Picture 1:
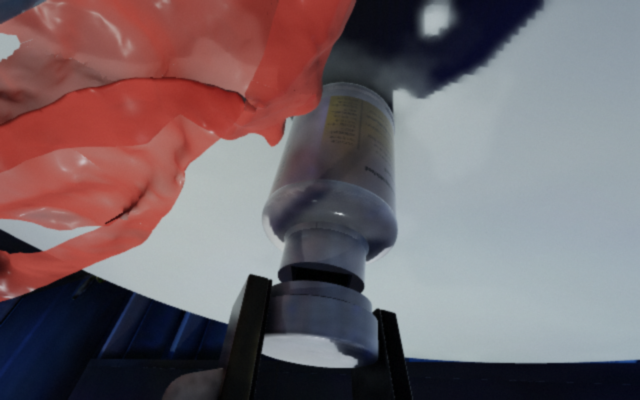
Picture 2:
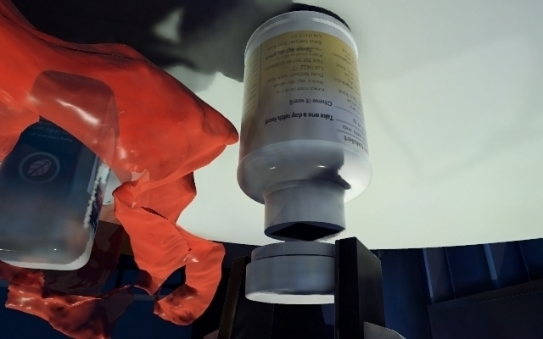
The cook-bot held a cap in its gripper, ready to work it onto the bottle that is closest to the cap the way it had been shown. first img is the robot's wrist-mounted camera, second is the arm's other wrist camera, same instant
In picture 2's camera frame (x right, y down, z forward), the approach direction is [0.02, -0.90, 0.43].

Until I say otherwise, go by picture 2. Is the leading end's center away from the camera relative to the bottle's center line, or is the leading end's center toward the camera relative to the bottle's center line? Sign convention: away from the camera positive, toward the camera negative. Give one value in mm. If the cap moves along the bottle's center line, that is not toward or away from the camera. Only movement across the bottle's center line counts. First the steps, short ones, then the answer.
Picture 2: leading end at [300, 254], bottle at [304, 232]
Picture 1: leading end at [318, 303], bottle at [320, 282]
Let g be the gap along the axis, d the offset away from picture 2's camera, and s the offset to the right in picture 2
s ≈ -2.0 mm
In picture 2 it looks 7.8 mm out along the axis: 0.97 g + 0.25 d = 7.8
In picture 1 it looks 0.2 mm across the axis (right is positive): -0.79 d + 0.61 s = 0.2
Solving: g = 8.5 mm, d = -1.8 mm
Answer: -1.8
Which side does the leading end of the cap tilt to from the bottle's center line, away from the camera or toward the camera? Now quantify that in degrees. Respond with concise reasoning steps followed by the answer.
If it were straight, the cap would be seen about 79° from end-on
It's seen about 77° from end-on
Its back end leans 79 - 77 = 2° toward the camera, so its leading end points away from the camera
Answer: away, 2°
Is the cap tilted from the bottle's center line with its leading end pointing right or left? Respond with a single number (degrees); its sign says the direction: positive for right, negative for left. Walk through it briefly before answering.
Leading end at [300, 254]
10 mm back along its center line: [300, 282]
If it were straight, that would be at [300, 282]
The difference has a component of 0.2 px right
At about 2.78 px/mm, that's 0.2 / 2.78 = 0.1 mm
Its back end leans asin(0.1 / 10) = 1° that way, so its leading end points left
Answer: -1
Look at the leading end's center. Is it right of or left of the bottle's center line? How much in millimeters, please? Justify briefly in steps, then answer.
Leading end at [300, 254], bottle at [304, 232]
Gap along the axis ≈ 8.5 mm
Pushed straight on, it lands at [299, 231]
Its miss has a component of 5.1 px left
Scale that way ≈ 2.6 px/mm
Offset = 5.1 / 2.6 = 2.0 mm
Answer: left, 2.0 mm
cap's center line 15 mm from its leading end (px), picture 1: [312, 351]
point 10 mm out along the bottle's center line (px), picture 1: [316, 310]
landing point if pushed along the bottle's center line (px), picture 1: [321, 279]
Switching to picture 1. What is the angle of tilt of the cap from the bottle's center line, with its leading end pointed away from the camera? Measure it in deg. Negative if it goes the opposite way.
+1
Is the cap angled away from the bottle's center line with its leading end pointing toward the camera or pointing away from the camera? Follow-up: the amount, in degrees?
away, 1°
